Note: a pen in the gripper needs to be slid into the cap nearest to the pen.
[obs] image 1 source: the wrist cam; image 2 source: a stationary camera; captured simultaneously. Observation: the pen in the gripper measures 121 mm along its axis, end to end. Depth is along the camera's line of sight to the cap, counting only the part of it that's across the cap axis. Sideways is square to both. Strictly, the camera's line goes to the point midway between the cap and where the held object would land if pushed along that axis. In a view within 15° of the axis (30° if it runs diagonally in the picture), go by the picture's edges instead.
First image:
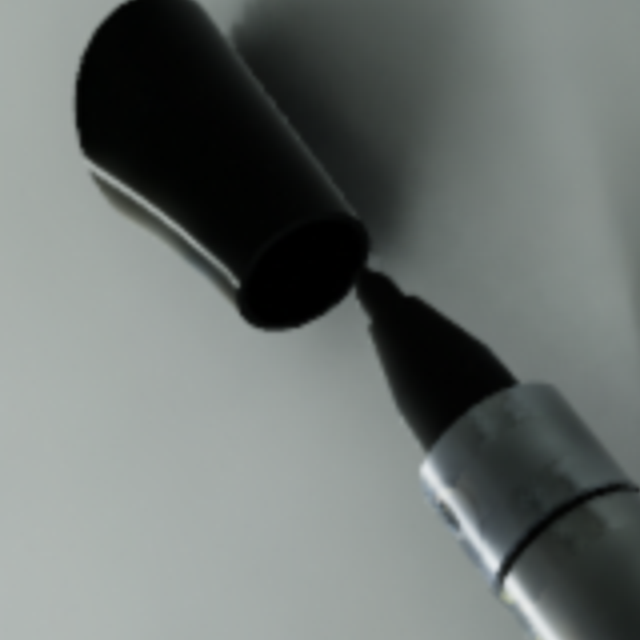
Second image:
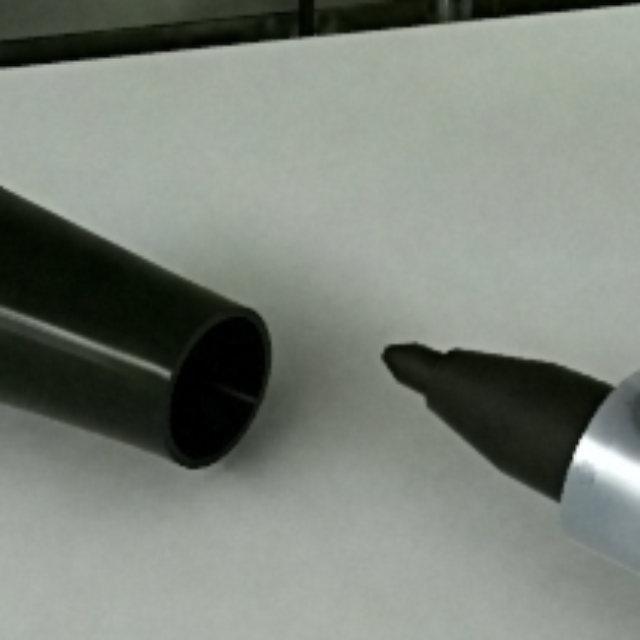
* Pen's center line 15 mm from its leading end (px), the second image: (523, 416)
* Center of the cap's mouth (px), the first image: (304, 272)
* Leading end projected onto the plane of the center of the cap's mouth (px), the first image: (301, 200)
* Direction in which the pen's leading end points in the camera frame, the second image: [-0.78, -0.41, 0.47]
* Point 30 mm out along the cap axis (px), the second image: (503, 511)
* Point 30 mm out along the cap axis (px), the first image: (459, 467)
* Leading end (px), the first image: (359, 271)
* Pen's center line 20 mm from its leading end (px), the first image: (470, 415)
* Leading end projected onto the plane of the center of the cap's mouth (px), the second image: (282, 312)

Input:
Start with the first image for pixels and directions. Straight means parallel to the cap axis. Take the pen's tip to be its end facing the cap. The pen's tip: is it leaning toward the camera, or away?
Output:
toward

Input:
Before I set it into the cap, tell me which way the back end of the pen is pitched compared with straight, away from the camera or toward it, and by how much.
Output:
Away from the camera by 3.0°

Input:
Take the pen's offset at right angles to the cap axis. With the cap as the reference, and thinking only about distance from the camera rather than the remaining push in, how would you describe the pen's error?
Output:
Closer to the camera than the target
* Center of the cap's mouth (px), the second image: (218, 388)
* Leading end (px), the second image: (384, 351)

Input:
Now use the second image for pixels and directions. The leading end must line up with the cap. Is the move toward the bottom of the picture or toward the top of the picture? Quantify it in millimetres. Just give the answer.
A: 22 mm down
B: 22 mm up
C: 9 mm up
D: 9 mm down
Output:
D

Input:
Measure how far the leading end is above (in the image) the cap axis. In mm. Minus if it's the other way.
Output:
9

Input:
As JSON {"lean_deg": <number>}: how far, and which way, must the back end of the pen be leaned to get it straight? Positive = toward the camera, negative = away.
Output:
{"lean_deg": -1.7}

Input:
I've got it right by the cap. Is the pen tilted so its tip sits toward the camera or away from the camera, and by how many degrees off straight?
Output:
Tip away from the camera, 1.7°
